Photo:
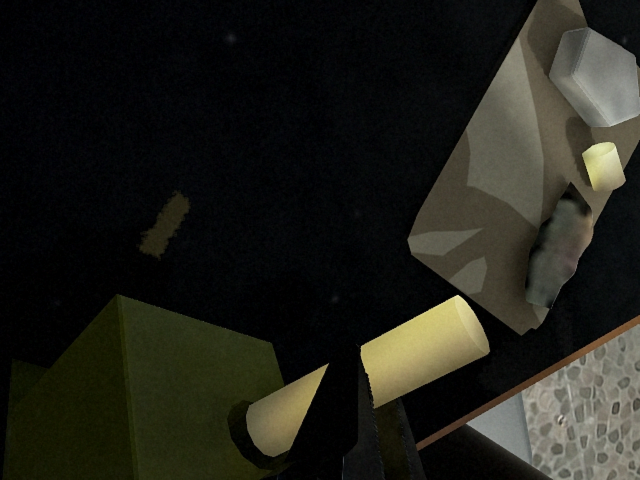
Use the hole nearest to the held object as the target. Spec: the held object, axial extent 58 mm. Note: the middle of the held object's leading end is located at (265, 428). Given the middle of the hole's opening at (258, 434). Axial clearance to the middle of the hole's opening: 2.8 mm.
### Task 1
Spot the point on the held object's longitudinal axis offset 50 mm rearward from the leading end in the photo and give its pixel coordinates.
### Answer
(439, 340)
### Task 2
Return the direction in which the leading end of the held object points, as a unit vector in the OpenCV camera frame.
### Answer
[-0.79, 0.49, 0.37]
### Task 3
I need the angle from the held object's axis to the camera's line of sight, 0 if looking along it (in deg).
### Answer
55.7°
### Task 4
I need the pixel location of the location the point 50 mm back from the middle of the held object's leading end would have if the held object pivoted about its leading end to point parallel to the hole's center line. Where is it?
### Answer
(412, 305)
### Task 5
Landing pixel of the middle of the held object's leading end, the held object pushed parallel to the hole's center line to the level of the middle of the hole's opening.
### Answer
(257, 434)
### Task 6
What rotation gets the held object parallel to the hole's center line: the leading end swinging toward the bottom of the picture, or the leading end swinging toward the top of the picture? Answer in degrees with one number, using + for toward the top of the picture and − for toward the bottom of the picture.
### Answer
-10.7
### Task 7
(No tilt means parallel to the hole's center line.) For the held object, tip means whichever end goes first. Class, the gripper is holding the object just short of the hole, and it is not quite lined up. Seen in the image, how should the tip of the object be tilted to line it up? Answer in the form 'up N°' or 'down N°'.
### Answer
down 10.7°
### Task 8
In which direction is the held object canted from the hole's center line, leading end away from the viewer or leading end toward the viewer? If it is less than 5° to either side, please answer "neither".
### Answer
neither
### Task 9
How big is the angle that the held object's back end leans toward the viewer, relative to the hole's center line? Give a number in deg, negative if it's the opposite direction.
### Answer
-1.5
